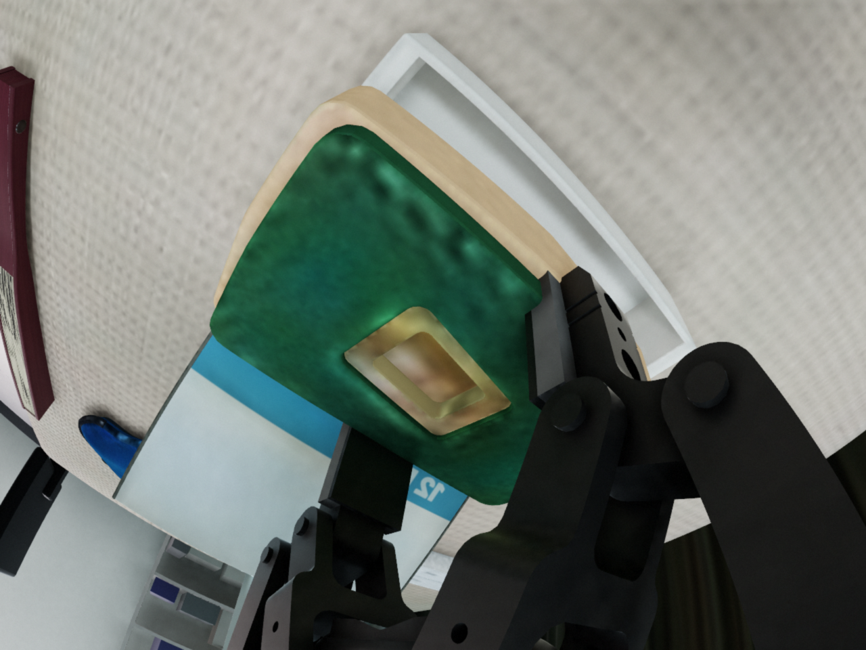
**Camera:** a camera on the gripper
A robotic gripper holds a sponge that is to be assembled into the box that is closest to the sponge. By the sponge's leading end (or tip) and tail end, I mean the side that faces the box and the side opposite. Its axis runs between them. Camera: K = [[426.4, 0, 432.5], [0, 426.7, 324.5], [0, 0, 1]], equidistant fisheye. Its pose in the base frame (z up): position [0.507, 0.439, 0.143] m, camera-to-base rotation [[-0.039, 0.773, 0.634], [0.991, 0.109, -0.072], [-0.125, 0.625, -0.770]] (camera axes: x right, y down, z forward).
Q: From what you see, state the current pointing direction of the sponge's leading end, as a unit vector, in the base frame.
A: [-0.02, 0.00, -1.00]

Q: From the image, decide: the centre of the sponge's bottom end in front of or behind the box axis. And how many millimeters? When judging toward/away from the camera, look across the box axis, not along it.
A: in front, 7.1 mm

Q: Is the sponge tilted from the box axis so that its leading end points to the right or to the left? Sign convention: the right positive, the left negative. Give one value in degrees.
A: 0

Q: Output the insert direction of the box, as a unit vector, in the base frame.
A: [0.00, 0.00, -1.00]

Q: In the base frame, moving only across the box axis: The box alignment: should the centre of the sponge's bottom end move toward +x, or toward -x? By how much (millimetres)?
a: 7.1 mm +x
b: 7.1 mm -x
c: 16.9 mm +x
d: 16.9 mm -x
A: a

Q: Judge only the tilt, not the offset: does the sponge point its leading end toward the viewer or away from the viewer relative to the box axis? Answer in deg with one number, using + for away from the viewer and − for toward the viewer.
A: -1

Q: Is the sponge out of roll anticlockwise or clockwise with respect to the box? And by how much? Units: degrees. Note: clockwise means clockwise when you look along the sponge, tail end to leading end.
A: 0°
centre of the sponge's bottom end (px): (450, 308)
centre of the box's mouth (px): (477, 305)
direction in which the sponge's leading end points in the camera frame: [0.13, -0.64, 0.76]

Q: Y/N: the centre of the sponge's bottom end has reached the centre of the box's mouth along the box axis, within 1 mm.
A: no
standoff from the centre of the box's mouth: 12.5 mm
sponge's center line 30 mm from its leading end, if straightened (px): (438, 387)
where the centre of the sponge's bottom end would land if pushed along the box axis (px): (454, 283)
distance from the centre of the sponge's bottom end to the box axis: 10.4 mm
